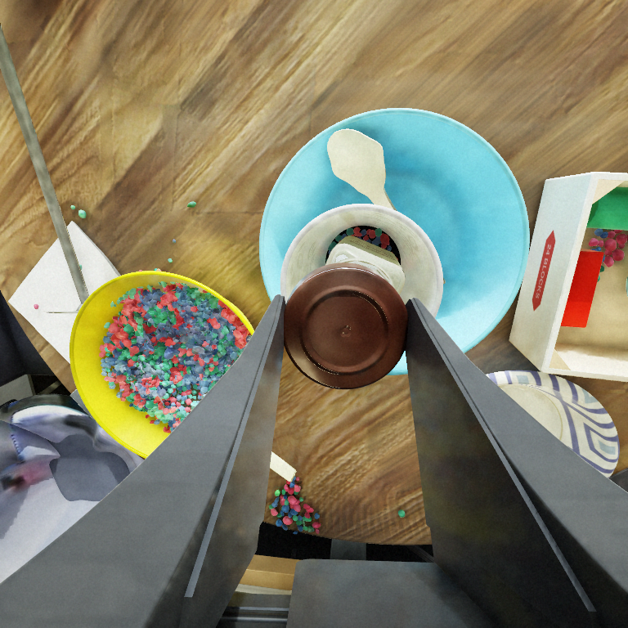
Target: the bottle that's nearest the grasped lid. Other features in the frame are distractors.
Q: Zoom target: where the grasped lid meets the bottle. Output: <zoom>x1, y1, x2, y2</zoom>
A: <zoom>240, 220, 450, 430</zoom>
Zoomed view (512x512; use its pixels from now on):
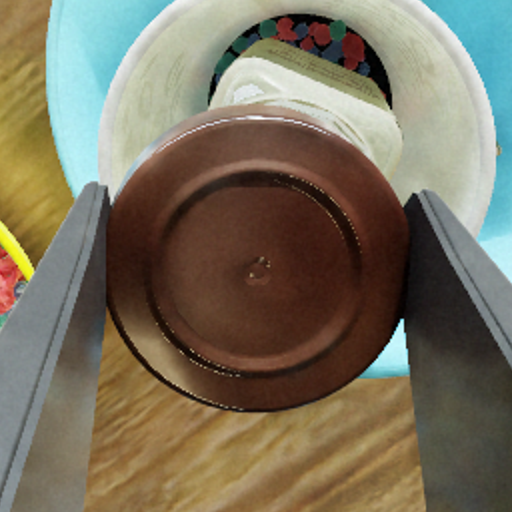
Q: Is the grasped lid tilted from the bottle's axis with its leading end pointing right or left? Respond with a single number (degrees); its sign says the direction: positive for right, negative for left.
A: -8
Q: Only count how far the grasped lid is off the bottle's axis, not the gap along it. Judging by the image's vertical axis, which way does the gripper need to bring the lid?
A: Down
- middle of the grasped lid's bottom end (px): (250, 249)
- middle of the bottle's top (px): (278, 207)
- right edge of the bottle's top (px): (382, 211)
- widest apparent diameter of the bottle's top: 204 px
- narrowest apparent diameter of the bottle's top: 192 px
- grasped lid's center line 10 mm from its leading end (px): (255, 268)
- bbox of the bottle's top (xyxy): [178, 106, 382, 301]
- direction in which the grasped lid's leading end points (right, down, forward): [0.01, -0.25, 0.97]
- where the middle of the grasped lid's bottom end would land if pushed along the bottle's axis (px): (264, 195)
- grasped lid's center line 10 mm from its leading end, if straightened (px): (245, 269)
